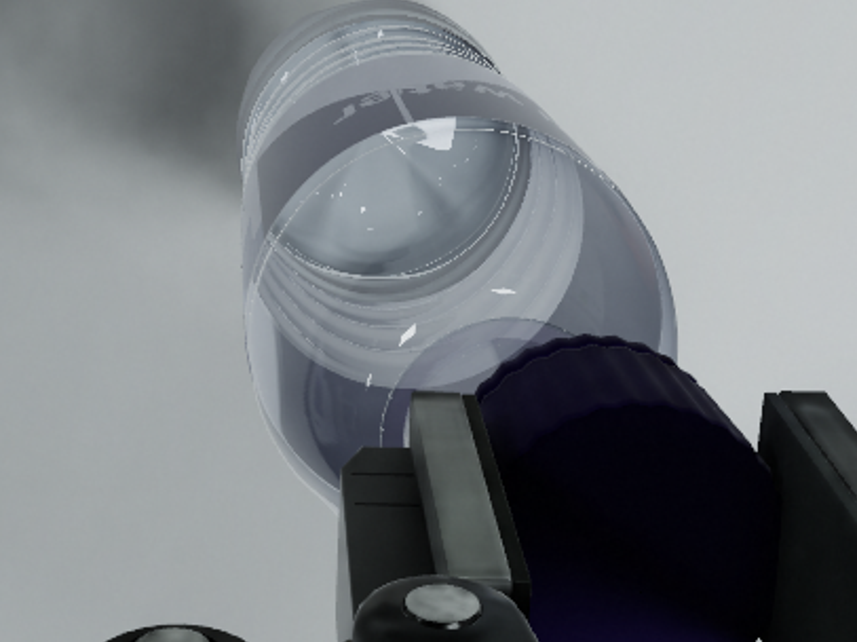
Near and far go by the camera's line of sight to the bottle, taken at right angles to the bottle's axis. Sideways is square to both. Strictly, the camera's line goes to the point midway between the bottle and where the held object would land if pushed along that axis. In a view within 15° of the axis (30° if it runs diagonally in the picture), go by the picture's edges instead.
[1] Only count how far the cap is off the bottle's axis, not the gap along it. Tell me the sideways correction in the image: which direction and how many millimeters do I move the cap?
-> Left, 6.6 mm
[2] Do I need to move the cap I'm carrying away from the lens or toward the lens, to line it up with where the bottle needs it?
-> I need to move it away from the lens.
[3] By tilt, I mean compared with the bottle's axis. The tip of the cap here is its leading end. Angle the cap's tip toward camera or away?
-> toward
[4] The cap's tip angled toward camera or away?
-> away
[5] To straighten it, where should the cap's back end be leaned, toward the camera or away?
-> It should be leaned away from the camera.
